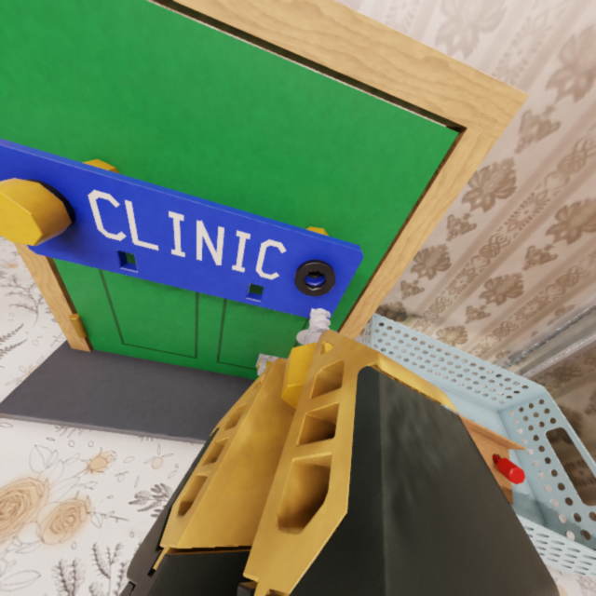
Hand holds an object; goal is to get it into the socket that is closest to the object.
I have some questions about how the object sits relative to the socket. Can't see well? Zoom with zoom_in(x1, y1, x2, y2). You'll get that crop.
zoom_in(260, 250, 370, 360)
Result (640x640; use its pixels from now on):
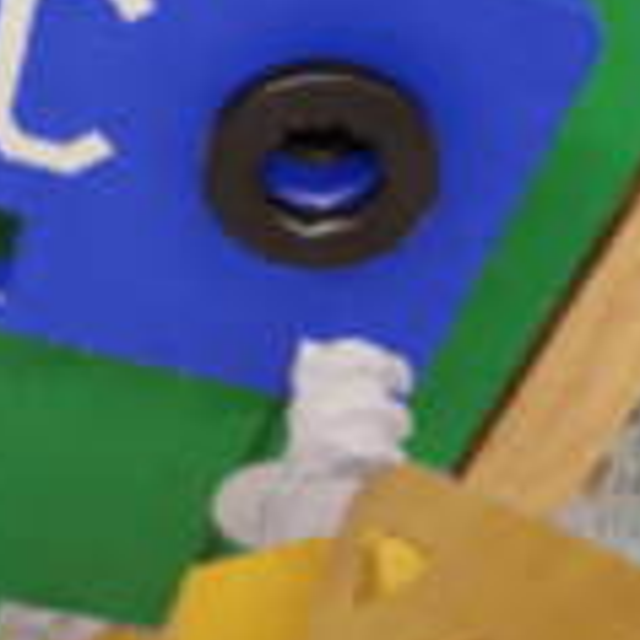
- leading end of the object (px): (352,361)
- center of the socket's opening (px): (321,180)
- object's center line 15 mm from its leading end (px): (344,495)
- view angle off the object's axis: 46°
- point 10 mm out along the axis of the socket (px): (324,240)
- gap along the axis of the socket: 24.2 mm
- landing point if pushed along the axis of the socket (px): (343,199)
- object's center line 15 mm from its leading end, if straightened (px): (360,490)
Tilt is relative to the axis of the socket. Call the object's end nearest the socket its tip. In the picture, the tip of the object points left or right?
right
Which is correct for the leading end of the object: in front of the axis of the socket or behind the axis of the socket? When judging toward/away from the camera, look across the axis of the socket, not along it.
behind
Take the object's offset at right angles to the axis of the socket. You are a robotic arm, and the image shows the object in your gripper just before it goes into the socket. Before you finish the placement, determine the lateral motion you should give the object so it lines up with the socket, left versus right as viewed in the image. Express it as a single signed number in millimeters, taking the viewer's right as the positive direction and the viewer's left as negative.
-2.1 mm
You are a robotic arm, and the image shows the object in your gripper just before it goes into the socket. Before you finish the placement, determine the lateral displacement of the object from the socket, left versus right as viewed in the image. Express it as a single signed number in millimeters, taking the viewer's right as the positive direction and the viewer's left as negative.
+2.1 mm
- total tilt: 5°
